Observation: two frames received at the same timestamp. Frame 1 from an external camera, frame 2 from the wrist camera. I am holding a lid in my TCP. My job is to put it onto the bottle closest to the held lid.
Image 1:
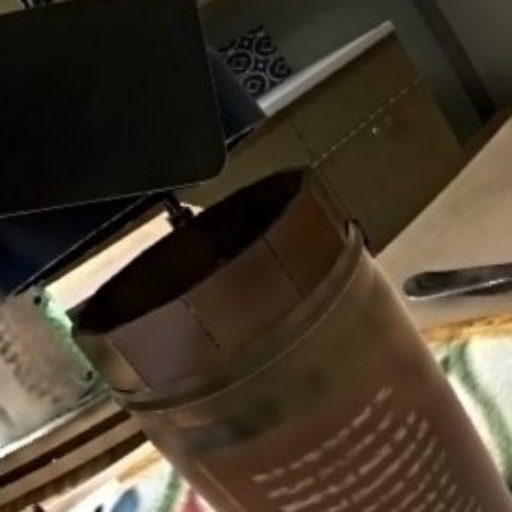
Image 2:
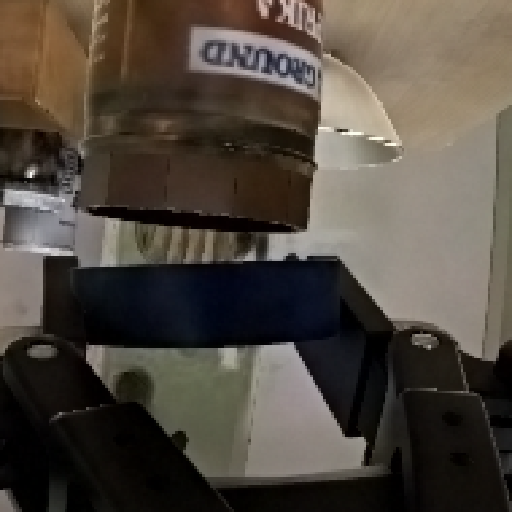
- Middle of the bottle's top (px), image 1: (187, 244)
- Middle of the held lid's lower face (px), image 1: (135, 213)
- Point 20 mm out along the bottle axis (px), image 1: (114, 134)
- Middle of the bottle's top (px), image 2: (191, 222)
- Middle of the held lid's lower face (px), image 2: (205, 266)
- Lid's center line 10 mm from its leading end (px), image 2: (205, 319)
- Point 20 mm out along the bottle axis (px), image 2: (179, 326)
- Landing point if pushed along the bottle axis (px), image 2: (209, 223)
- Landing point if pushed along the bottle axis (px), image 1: (163, 255)
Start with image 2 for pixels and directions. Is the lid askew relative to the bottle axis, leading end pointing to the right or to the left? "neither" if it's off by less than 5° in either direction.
Left
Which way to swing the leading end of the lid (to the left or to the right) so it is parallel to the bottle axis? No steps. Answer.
Right
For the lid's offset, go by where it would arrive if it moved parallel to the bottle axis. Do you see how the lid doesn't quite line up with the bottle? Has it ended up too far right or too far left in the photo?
It's ended up too far right.
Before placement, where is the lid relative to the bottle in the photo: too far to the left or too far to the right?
It's too far to the right.
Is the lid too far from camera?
No
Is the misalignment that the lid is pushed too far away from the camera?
No
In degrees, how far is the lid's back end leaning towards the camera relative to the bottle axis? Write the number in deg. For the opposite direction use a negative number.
0.8
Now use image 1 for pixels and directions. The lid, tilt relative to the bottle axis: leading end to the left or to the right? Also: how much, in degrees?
1.7° right
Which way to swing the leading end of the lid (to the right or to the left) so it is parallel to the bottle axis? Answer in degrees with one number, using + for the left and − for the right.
1.7
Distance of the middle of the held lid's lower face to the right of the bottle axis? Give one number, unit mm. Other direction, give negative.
-4.0
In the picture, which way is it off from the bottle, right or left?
left
